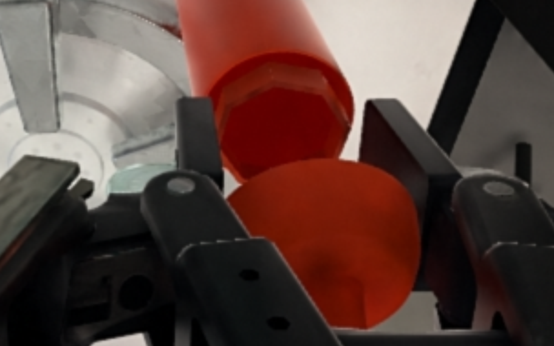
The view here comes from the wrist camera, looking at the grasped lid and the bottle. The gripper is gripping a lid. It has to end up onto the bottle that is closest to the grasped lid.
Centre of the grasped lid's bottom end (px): (310, 230)
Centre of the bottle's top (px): (280, 138)
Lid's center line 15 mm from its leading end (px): (327, 303)
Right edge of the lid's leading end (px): (415, 211)
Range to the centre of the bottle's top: 17.7 cm
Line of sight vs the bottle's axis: 36 degrees
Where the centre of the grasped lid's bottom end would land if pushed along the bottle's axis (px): (282, 118)
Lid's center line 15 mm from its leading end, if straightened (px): (326, 295)
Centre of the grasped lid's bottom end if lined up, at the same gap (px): (307, 252)
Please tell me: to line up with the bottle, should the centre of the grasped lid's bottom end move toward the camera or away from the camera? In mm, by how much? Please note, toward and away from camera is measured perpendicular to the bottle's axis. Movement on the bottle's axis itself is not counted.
Away, 5.0 mm
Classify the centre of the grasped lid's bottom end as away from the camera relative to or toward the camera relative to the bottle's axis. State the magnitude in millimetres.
Toward, 5.0 mm
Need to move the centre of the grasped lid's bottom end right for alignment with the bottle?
No
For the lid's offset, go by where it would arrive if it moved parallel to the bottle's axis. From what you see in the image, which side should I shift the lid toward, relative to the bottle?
The left
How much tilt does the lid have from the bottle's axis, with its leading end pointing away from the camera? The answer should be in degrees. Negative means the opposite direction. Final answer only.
-8
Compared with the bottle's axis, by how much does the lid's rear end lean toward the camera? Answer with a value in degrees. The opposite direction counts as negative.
-8
